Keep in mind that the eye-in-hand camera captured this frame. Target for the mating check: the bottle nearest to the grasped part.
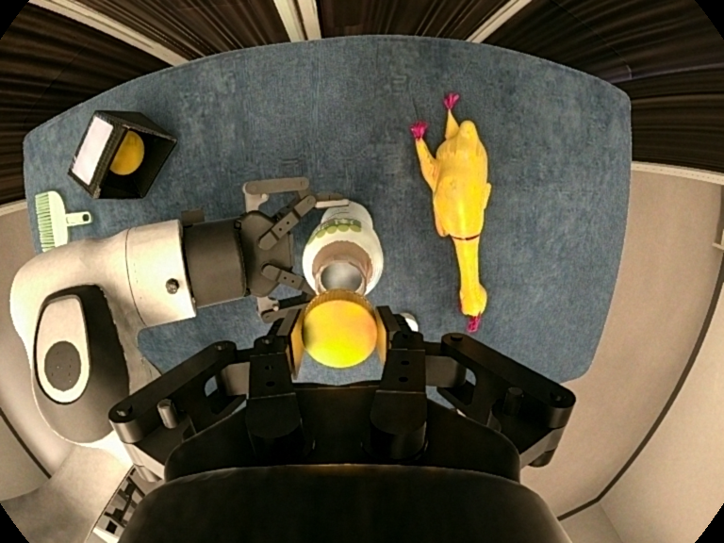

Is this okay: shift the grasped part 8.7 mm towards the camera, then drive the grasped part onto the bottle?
Not yet. Tilt the grasped part's rear end 3° away from the camera, pivoting on its leading end. Then make that move, and push it straight on.
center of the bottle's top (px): (340, 285)
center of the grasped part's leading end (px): (339, 321)
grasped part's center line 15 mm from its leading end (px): (339, 334)
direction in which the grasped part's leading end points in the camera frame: [-0.06, -0.27, 0.96]
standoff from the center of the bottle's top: 32.0 mm
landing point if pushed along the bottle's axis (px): (340, 297)
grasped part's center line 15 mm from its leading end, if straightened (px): (339, 336)
